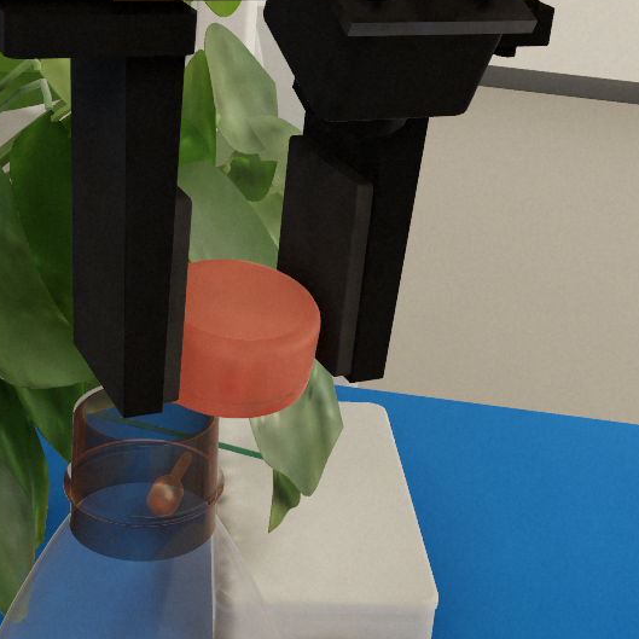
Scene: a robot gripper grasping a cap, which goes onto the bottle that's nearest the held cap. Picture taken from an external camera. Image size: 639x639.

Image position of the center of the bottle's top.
(147, 410)

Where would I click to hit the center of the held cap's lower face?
(226, 368)

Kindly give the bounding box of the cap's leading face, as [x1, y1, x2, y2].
[144, 320, 308, 420]

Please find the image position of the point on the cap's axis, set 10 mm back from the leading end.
(234, 322)

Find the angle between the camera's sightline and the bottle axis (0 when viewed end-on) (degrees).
62

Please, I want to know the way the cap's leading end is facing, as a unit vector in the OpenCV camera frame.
[-0.17, 0.84, 0.52]

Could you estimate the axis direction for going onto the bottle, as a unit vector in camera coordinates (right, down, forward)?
[-0.09, 0.93, 0.37]

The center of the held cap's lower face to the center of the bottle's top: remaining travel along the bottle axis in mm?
5.6 mm

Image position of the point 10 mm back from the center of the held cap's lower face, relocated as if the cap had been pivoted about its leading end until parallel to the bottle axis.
(230, 317)

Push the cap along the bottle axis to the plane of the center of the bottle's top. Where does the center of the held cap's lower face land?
(225, 395)

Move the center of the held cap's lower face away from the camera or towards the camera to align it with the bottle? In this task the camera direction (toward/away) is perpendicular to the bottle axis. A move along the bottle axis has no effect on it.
towards

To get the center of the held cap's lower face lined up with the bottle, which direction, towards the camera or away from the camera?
towards

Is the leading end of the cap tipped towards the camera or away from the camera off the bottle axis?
away

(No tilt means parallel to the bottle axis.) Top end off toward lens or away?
toward

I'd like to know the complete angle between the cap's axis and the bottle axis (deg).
11
